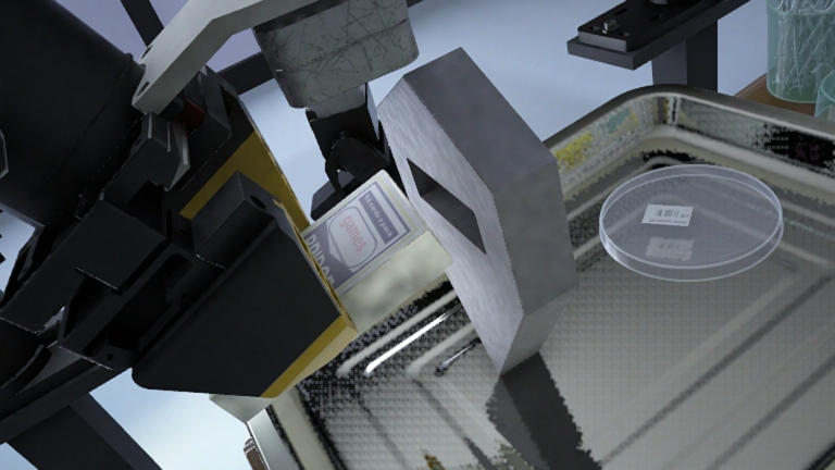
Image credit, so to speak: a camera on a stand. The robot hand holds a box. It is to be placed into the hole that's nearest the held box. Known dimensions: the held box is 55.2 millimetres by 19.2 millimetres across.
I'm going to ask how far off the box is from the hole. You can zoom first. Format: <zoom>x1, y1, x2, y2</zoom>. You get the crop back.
<zoom>260, 40, 570, 350</zoom>
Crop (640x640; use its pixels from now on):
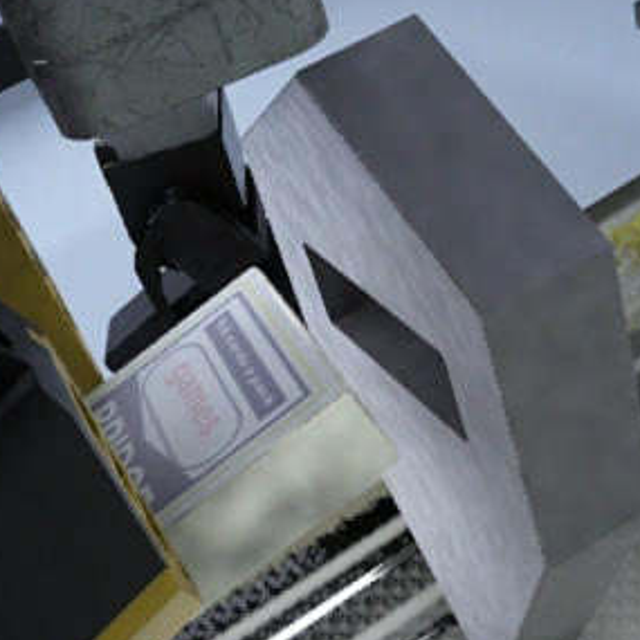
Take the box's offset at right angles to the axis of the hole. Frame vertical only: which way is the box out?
Toward the top
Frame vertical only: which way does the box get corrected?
Toward the bottom
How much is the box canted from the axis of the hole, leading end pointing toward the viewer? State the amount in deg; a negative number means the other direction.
14
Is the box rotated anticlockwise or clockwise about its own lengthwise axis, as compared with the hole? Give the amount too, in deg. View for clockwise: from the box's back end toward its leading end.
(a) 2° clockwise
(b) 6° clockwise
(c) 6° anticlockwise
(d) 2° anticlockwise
d
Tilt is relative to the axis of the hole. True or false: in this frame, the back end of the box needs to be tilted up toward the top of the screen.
True
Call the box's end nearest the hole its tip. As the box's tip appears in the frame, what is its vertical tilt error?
Tip tilted up
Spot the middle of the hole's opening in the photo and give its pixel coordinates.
(379,335)
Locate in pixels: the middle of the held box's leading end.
(324,353)
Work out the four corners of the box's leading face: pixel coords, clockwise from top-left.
(254,261), (304,325), (405,458), (349,388)
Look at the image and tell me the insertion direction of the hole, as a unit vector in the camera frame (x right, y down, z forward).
[0.86, -0.47, 0.21]
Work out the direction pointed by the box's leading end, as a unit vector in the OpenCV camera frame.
[0.79, -0.61, -0.03]
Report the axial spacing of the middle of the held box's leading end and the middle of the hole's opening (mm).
11.4
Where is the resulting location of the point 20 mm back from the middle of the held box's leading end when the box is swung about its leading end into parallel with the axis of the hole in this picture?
(231,403)
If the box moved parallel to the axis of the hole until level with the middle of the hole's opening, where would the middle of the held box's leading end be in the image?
(375,325)
